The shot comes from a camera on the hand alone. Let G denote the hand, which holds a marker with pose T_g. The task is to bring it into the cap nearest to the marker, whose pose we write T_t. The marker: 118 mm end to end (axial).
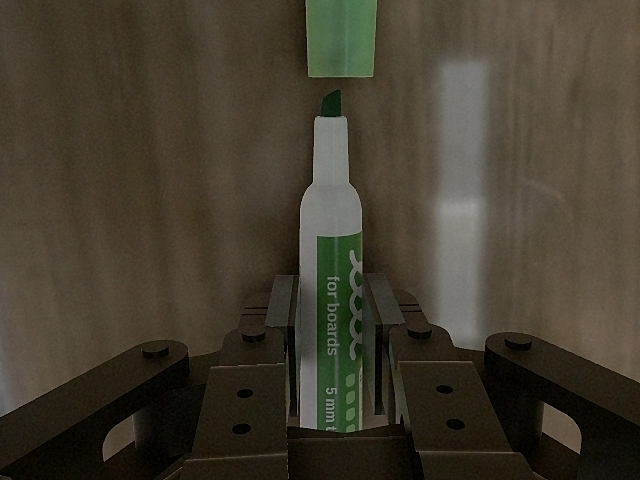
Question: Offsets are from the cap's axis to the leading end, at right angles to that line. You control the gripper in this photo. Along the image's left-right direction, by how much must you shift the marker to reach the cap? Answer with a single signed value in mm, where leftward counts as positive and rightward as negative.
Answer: -1.6 mm

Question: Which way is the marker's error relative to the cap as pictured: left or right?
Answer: Left
